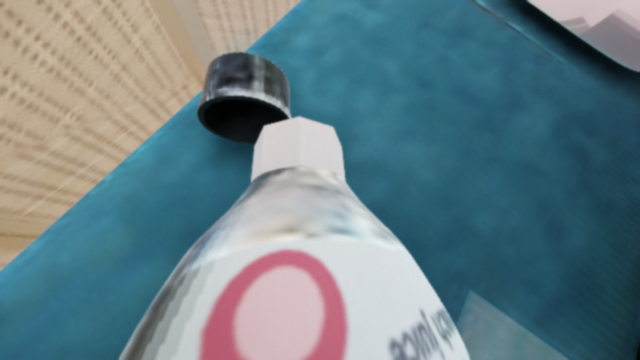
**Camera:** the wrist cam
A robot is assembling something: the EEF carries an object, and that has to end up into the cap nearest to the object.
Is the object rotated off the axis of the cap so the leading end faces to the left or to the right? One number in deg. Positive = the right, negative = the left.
1

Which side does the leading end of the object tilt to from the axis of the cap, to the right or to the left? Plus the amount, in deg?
Right, 1°

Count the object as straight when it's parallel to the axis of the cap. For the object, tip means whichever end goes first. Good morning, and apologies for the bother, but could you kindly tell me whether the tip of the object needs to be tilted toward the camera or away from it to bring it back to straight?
Toward

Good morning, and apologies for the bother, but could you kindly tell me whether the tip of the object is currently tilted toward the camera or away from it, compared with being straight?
Away

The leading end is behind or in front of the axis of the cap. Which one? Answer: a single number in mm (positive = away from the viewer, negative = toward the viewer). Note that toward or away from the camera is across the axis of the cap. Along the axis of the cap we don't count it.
-12

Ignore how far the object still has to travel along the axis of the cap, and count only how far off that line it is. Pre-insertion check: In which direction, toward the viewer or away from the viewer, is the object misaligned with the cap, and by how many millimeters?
Toward the viewer, 12 mm
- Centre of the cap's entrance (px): [246, 123]
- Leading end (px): [298, 146]
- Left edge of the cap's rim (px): [204, 120]
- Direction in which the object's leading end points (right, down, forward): [-0.05, -0.89, 0.46]
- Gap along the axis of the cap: 14 mm
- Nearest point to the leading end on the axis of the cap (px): [244, 158]
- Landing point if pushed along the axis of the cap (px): [298, 108]
